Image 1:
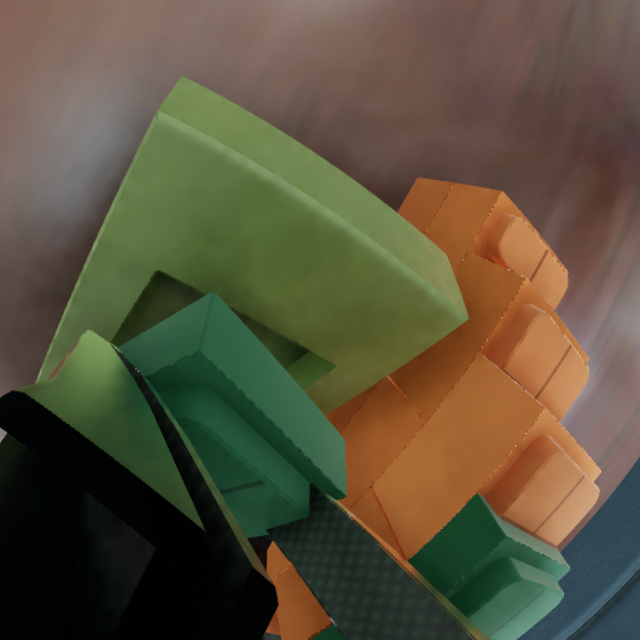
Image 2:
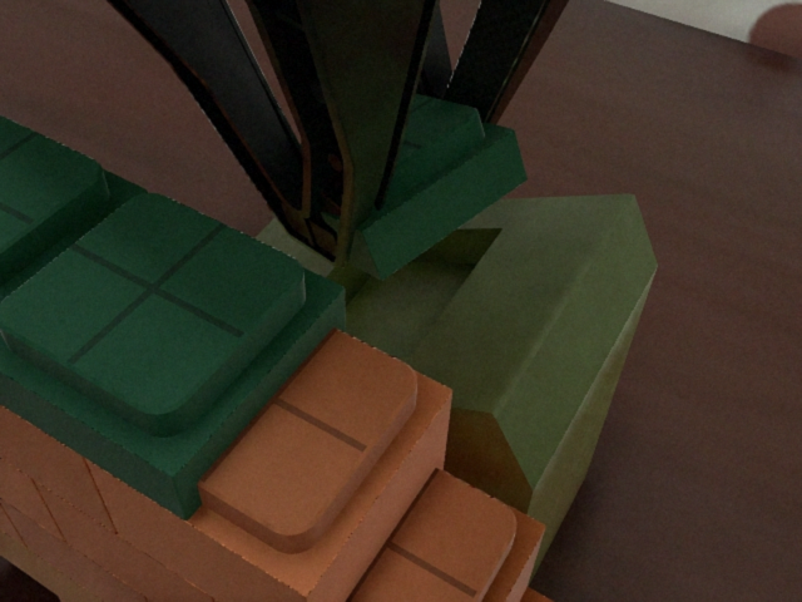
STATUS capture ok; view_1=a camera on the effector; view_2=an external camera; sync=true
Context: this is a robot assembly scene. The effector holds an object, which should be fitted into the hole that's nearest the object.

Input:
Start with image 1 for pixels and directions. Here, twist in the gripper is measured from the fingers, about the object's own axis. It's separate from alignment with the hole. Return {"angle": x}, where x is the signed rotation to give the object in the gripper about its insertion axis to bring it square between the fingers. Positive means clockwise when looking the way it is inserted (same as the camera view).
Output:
{"angle": -9}
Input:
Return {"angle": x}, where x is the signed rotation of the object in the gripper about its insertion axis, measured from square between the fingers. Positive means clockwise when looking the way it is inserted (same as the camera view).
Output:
{"angle": 9}
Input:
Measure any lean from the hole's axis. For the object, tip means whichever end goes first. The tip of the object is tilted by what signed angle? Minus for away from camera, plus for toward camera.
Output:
-6°
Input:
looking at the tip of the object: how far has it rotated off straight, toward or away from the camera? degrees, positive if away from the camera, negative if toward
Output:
+6°
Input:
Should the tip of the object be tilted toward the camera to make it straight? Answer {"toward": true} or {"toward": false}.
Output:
{"toward": true}
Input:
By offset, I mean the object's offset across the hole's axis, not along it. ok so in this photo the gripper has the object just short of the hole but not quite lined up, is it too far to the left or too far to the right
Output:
too far to the right
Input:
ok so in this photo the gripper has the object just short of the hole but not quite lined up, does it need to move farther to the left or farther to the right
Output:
farther to the left
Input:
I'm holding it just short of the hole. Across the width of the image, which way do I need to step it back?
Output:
To the left.
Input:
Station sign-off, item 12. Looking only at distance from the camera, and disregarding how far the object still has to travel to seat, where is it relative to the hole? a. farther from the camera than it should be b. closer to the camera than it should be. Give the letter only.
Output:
b
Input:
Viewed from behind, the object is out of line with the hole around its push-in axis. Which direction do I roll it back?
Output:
Counterclockwise
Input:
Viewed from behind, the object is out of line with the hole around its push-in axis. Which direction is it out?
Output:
Clockwise
